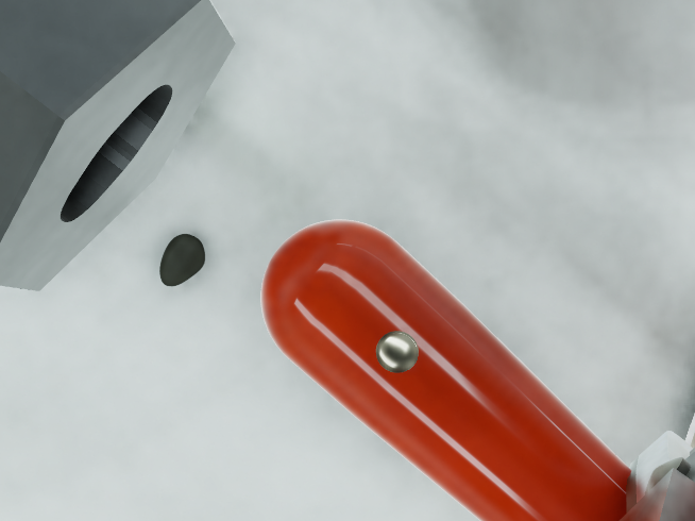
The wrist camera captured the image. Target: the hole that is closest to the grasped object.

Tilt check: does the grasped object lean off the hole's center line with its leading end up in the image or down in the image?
up
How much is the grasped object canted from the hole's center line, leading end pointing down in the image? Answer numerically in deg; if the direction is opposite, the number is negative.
-4
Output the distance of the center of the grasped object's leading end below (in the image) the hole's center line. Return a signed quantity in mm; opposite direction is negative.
-3.1
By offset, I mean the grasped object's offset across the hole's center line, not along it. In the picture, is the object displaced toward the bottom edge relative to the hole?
No
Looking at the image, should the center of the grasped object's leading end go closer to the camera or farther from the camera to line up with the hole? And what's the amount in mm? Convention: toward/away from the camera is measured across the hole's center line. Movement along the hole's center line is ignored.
farther, 2.0 mm
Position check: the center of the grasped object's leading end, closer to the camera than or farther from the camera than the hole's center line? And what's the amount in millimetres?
closer, 2.0 mm
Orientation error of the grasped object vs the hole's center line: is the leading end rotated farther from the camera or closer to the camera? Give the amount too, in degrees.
closer, 6°
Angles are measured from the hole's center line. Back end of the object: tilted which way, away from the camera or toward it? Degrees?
Away from the camera, 6°
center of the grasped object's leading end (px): [281, 244]
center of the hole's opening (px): [117, 153]
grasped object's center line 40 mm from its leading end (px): [546, 484]
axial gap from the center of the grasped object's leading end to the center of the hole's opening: 19.4 mm
